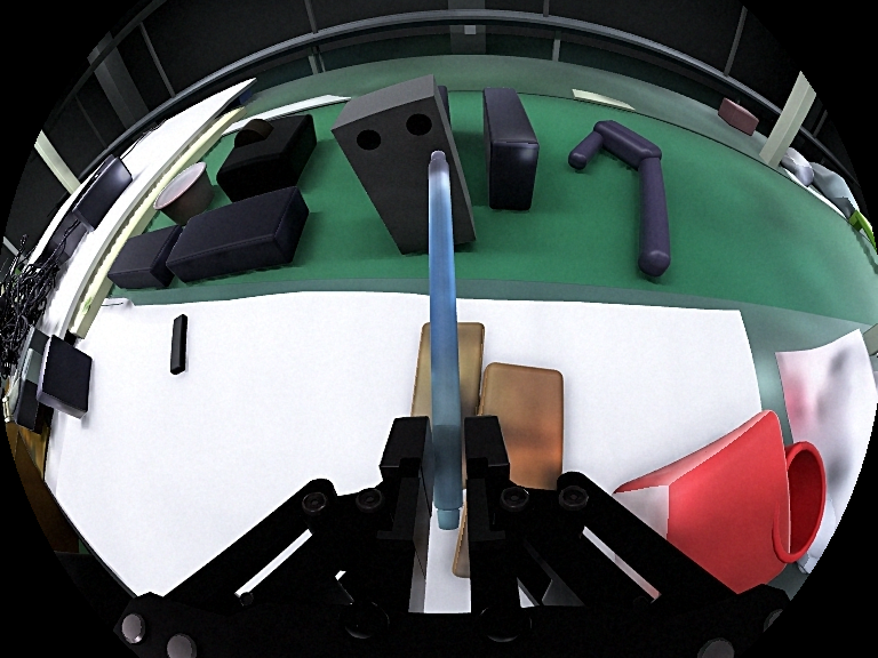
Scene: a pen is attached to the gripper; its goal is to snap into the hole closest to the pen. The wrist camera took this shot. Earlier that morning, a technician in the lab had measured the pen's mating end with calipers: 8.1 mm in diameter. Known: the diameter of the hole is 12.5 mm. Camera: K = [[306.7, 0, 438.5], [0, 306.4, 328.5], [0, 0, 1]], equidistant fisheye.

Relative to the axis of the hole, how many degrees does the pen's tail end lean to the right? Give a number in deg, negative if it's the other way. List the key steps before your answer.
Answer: Leading end at x=438, y=155
50 mm back along its center line: x=441, y=256
If it were straight, that would be at x=441, y=239
The difference has a component of 1.6 px to the right
At about 3.22 px/mm, that's 1.6 / 3.22 = 0.5 mm
Its tail end leans asin(0.5 / 50) = 1° that way, so its leading end points to the left
Answer: 1

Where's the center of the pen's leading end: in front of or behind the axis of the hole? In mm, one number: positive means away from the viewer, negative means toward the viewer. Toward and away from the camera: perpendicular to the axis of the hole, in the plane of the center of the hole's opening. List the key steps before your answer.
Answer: Leading end at x=438, y=155, hole at x=418, y=124
Gap along the axis ≈ 29.5 mm
Pushed straight in, it lands at x=437, y=127
Its miss has a component of 2.1 px away from the viewer
Scale that way ≈ 1.76 px/mm
Offset = 2.1 / 1.76 = 1.2 mm
Answer: 1.2

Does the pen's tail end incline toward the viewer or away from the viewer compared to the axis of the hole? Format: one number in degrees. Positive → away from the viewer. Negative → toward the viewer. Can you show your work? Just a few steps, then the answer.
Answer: If it were straight, the pen would be seen about 30° from end-on
It's seen about 40° from end-on
Its tail end leans 40 - 30 = 10° away from the viewer, so its leading end points toward the viewer
Answer: 10
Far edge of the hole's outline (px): x=419, y=135
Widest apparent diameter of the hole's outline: 26 px
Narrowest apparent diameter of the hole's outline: 22 px
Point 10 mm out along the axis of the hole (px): x=418, y=133
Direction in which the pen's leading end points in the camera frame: [-0.02, -0.95, 0.30]
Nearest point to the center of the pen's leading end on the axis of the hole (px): x=416, y=153
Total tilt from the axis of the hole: 10 degrees
